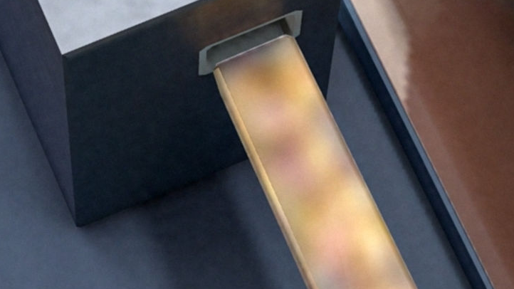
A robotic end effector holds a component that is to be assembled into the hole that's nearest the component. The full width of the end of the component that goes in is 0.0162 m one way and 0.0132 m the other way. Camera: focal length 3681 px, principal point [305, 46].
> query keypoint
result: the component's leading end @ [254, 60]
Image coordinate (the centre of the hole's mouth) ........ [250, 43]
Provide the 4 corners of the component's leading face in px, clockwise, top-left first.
[209, 63], [290, 28], [298, 58], [219, 92]

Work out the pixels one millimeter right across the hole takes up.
5.6

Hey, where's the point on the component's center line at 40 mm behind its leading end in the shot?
[342, 252]

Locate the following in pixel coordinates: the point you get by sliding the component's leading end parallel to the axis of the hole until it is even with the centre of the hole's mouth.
[247, 43]

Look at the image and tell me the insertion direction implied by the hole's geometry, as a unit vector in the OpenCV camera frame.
[-0.40, -0.88, 0.27]

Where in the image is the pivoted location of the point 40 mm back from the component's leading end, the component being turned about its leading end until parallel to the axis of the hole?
[345, 261]

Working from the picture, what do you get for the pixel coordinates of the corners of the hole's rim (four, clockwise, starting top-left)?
[206, 48], [295, 12], [292, 37], [205, 72]

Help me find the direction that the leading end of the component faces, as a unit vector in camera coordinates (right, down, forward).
[-0.39, -0.83, 0.40]

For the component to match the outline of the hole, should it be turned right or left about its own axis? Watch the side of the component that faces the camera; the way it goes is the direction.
Right

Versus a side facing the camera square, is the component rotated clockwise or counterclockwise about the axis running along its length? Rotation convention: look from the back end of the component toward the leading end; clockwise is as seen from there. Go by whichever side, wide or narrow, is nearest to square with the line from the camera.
Clockwise

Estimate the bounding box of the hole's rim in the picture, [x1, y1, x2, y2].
[205, 12, 295, 72]

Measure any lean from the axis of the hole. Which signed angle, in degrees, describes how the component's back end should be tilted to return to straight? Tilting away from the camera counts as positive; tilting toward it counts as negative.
+8°

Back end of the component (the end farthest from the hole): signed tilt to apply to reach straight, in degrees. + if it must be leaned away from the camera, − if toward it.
8°

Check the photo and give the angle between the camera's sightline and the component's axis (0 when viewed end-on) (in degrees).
66°
